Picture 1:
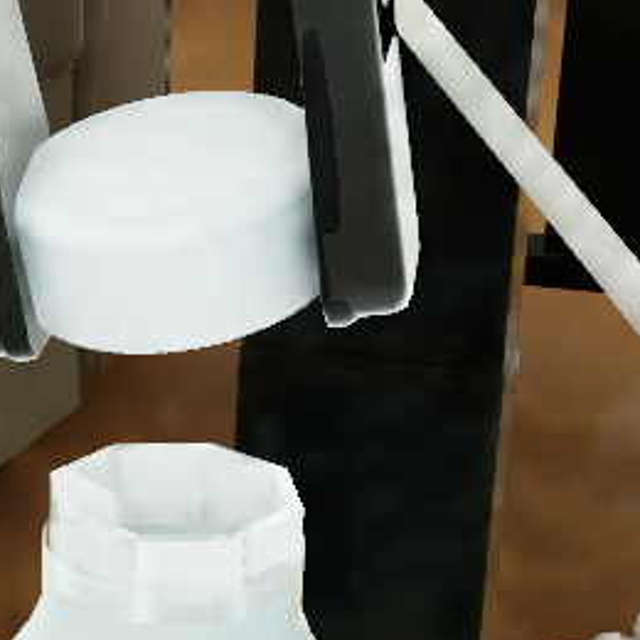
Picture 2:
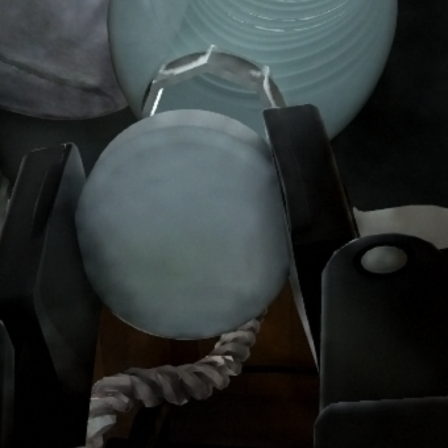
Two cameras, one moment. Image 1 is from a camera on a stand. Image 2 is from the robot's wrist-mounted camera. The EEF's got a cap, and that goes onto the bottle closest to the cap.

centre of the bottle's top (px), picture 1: [174, 489]
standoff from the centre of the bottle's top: 2.1 cm
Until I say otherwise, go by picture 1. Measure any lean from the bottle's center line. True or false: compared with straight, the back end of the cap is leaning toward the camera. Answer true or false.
true
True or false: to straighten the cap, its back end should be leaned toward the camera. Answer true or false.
false
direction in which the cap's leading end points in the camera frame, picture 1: [0.22, 0.83, 0.51]
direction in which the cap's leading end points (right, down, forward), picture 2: [0.00, -0.24, 0.97]
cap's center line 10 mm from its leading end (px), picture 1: [166, 175]
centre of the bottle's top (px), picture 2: [210, 135]
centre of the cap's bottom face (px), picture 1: [184, 272]
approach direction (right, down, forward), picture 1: [0.02, 0.92, 0.38]
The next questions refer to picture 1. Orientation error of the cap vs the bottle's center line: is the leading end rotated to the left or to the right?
right
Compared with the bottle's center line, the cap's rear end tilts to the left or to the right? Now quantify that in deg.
11 degrees left
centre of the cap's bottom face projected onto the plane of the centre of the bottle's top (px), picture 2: [211, 144]
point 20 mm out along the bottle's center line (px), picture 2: [189, 196]
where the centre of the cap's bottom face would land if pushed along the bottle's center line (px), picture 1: [178, 482]
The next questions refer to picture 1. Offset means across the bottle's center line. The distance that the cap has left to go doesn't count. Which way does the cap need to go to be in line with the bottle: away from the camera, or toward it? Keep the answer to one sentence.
It needs to go toward the camera.
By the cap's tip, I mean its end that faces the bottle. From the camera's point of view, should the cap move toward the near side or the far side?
Toward the near side.
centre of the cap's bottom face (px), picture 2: [189, 210]
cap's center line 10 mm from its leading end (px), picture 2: [186, 234]
